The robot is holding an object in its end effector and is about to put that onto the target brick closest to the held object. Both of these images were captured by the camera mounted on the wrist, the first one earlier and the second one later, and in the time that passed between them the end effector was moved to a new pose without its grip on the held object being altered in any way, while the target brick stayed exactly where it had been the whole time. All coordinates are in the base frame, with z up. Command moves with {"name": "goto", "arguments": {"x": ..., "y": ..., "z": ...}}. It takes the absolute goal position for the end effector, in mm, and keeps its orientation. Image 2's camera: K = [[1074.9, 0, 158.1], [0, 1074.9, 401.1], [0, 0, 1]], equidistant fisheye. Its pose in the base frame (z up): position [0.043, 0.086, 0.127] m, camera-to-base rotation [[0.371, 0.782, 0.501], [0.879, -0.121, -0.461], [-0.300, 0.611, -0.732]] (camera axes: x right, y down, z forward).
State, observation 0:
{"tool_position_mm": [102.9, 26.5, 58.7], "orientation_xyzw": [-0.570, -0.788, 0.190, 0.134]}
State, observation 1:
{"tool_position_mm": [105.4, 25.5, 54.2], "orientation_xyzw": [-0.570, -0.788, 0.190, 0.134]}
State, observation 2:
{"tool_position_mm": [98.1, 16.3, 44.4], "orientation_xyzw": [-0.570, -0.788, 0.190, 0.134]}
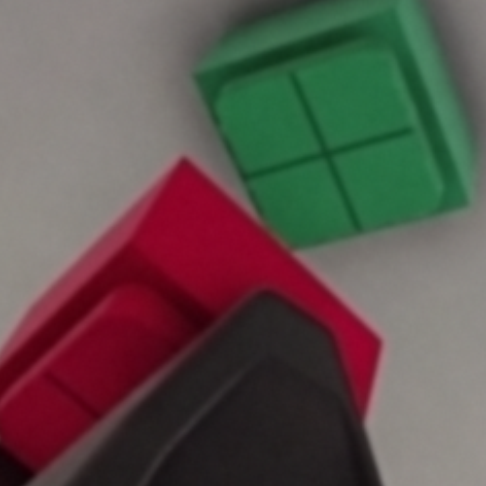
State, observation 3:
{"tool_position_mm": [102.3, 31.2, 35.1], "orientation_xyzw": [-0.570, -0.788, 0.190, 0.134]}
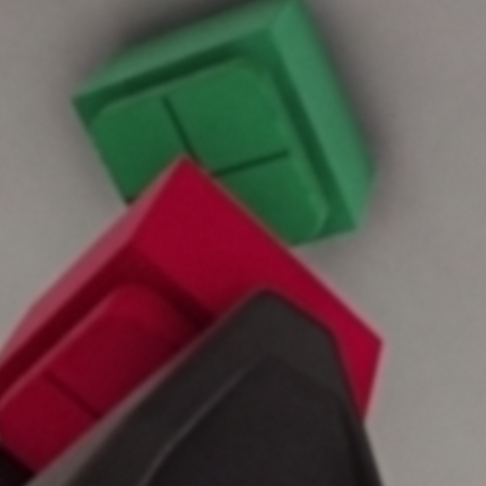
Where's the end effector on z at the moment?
35.1
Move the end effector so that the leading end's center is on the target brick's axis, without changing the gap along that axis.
{"name": "goto", "arguments": {"x": 94.0, "y": 27.8, "z": 35.1}}
